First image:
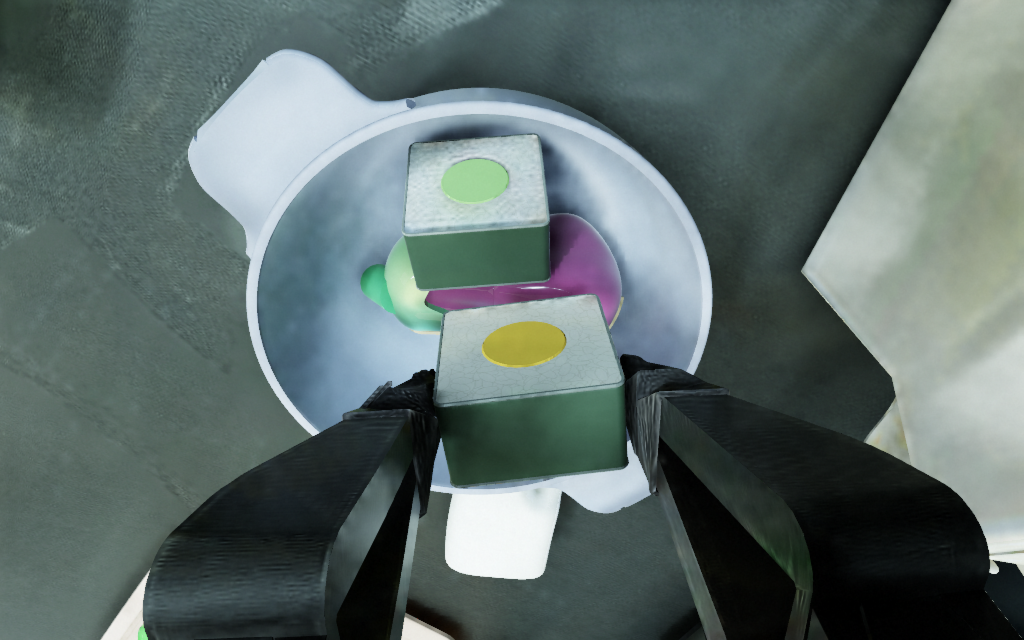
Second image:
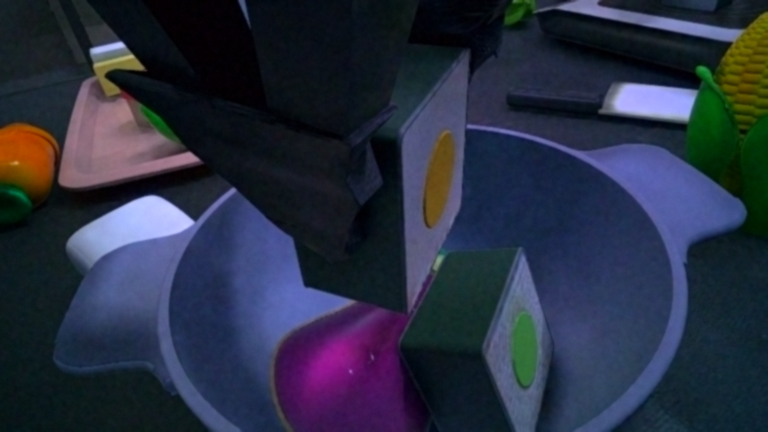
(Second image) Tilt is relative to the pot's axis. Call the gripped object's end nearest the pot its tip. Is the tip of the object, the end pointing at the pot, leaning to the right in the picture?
No
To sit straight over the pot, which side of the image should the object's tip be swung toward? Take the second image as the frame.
Right
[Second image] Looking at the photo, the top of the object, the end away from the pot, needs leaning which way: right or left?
left
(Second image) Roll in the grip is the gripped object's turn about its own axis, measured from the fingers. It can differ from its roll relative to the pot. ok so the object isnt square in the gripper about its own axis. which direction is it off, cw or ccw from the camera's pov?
ccw
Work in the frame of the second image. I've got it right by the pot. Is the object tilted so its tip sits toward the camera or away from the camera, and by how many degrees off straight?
Tip away from the camera, 2°
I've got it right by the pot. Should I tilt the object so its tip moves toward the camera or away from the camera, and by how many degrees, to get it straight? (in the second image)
Tip toward the camera, 2°
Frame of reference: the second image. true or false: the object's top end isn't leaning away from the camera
true
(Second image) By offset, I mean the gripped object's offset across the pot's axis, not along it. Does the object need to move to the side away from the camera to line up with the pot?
Yes
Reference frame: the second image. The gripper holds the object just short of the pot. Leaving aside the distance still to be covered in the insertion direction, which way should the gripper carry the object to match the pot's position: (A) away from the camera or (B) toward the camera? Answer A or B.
A
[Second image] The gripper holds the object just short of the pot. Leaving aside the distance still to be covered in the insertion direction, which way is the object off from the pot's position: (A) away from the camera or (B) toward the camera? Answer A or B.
B
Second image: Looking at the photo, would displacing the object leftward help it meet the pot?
No
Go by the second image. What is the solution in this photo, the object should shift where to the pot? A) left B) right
B
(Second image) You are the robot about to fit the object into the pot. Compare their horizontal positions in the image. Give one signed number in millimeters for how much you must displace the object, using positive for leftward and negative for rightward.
-4.1 mm
